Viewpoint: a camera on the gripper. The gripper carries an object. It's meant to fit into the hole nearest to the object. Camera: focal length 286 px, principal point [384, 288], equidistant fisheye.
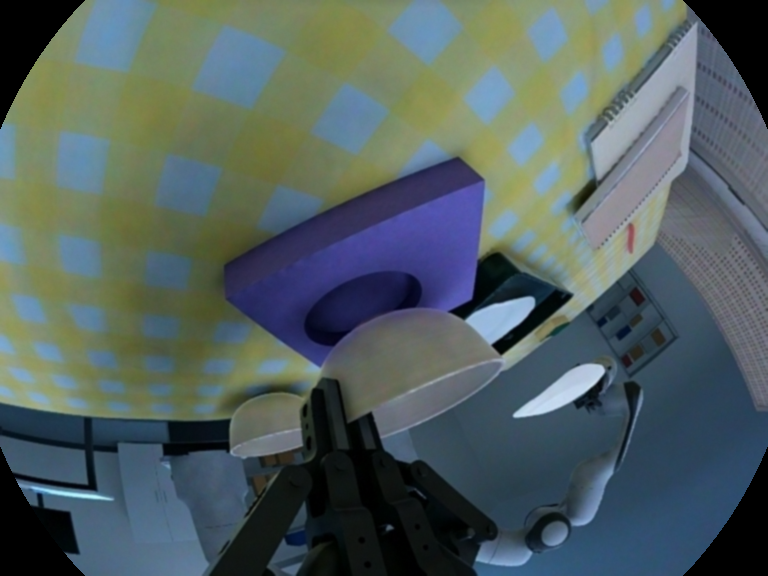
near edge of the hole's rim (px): [349, 280]
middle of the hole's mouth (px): [365, 314]
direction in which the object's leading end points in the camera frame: [-0.37, -0.74, 0.56]
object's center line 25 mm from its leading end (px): [395, 364]

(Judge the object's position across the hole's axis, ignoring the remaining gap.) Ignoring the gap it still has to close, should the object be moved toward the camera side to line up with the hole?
Yes
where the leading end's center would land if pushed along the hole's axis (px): [372, 314]
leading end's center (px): [380, 331]

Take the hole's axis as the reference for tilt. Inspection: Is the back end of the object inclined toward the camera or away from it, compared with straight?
The back end is inclined 2° toward the camera.

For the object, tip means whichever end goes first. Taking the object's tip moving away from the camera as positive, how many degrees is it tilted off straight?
2°
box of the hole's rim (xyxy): [304, 271, 421, 346]
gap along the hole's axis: 14.8 mm
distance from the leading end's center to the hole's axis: 6.0 mm
